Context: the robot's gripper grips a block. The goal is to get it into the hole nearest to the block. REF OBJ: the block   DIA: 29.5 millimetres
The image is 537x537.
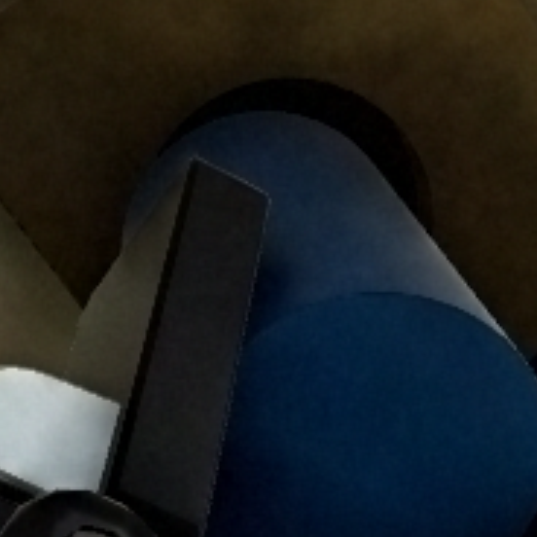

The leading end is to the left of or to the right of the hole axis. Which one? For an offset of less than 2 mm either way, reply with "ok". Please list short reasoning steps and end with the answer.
Leading end at (260, 246), hole at (287, 225)
Gap along the axis ≈ 3.7 mm
Pushed straight in, it lands at (256, 238)
Its miss has a component of 30.2 px to the left
Scale that way ≈ 9.22 px/mm
Offset = 30.2 / 9.22 = 3.3 mm
Answer: Left

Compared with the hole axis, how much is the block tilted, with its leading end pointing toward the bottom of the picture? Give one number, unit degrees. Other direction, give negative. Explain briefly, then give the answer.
Leading end at (260, 246)
50 mm back along its center line: (345, 430)
If it were straight, that would be at (325, 385)
The difference has a component of 45.9 px toward the bottom of the picture
At about 11.97 px/mm, that's 45.9 / 11.97 = 3.8 mm
Its tail end leans asin(3.8 / 50) = 4° that way, so its leading end points toward the top of the picture
Answer: -4

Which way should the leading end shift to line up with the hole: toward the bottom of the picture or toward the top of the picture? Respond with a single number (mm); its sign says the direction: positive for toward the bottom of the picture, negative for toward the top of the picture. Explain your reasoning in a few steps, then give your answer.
Leading end at (260, 246), hole at (287, 225)
Gap along the axis ≈ 3.7 mm
Pushed straight in, it lands at (256, 238)
Its miss has a component of 12.0 px toward the bottom of the picture
Scale that way ≈ 9.05 px/mm
Offset = 12.0 / 9.05 = 1.3 mm
Answer: -1.3

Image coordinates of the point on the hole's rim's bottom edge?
(286, 368)

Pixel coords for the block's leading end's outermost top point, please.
(261, 109)

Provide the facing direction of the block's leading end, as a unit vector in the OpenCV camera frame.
[-0.14, -0.31, 0.94]
